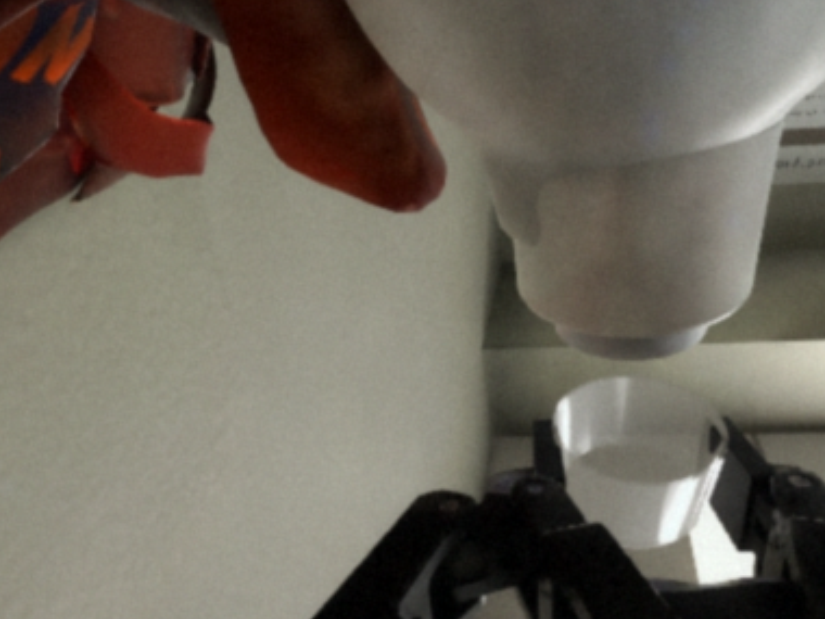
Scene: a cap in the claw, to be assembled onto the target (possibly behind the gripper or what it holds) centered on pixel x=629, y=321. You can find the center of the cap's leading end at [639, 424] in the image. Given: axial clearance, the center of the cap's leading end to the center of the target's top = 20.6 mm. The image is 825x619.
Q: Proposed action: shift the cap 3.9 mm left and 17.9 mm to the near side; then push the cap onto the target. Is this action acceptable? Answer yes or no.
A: No. That move goes the wrong way. Swing the cap's rear end 4 degrees right, pivoting on its leading end. Move the cap 3.9 mm left and 17.9 mm to the far side. Then slide it straight on.
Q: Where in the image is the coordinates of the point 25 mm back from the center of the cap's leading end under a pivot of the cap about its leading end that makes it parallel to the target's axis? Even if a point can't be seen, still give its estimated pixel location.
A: [634, 491]
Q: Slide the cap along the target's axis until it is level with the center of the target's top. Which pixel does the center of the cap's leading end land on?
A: [643, 357]
